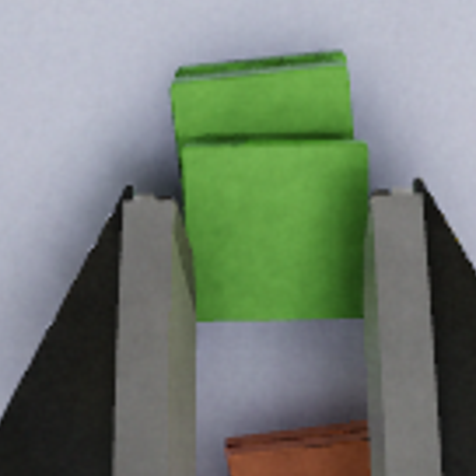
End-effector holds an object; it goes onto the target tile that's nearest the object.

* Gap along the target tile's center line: 5.5 mm
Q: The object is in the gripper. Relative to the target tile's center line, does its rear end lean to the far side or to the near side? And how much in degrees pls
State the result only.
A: Near side, 5 degrees
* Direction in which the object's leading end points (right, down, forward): [-0.03, -0.16, 0.99]
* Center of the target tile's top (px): x=267, y=161
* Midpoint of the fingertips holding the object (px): x=276, y=242
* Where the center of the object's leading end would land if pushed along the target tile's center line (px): x=275, y=215
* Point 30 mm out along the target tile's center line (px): x=280, y=237
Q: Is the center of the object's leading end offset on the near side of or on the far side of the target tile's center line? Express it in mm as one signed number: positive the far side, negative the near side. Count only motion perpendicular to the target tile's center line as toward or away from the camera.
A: 8.6
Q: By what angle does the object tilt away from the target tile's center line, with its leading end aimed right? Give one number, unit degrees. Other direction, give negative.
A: 4
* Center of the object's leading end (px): x=277, y=229
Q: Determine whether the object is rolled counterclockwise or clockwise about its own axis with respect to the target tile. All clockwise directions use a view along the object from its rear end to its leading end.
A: Clockwise
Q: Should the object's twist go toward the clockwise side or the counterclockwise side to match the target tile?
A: counterclockwise
